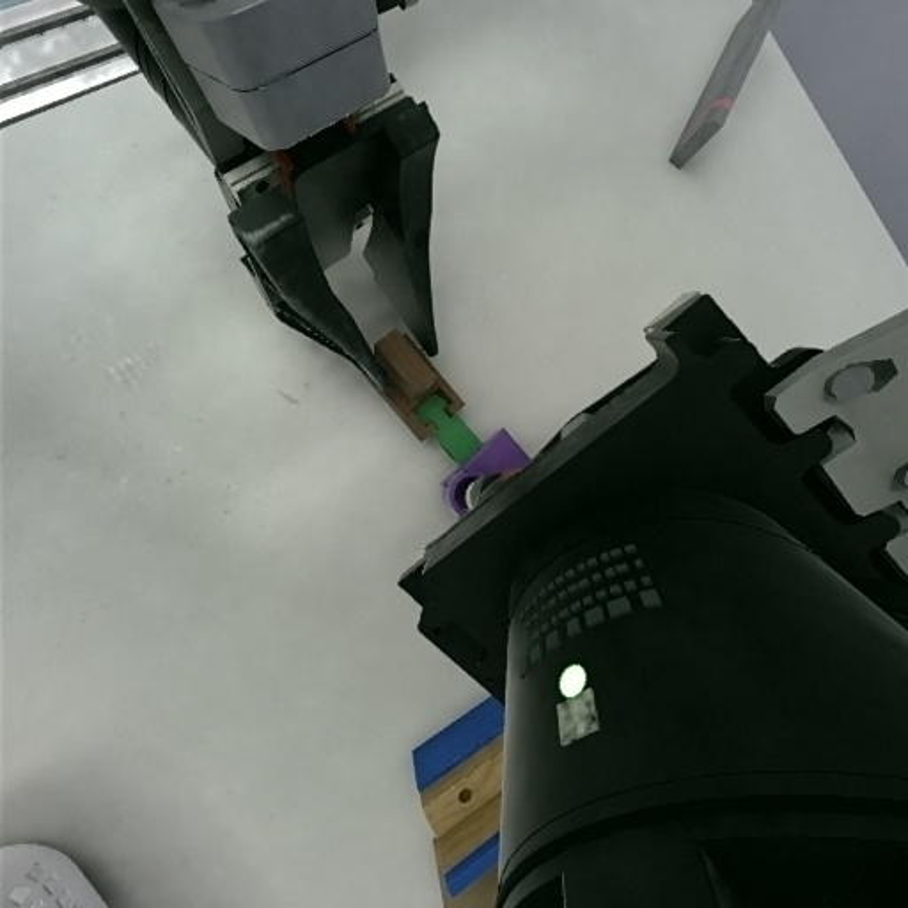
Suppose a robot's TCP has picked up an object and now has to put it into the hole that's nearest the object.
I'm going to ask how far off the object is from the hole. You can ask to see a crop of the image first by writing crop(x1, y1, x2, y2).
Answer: crop(370, 420, 550, 600)
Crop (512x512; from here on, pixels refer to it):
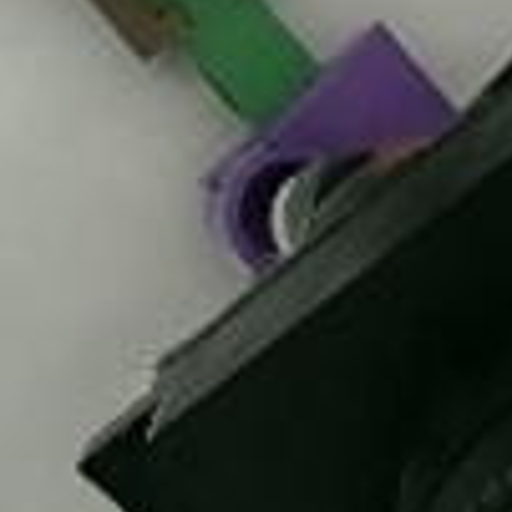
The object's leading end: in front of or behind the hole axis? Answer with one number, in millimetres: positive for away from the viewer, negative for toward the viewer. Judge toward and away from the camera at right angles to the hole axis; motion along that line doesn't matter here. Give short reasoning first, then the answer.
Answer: Leading end at (315, 220), hole at (294, 213)
Gap along the axis ≈ 25.9 mm
Pushed straight in, it lands at (284, 214)
Its miss has a component of 10.2 px toward the viewer
Scale that way ≈ 4.07 px/mm
Offset = 10.2 / 4.07 = 2.5 mm
So: -2.5
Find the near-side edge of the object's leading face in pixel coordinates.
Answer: (271, 212)
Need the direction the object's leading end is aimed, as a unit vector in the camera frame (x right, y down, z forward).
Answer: [-0.30, 0.11, 0.95]
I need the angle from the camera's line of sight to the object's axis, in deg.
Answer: 22 deg
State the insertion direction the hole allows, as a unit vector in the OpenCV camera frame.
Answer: [-0.22, 0.06, 0.97]
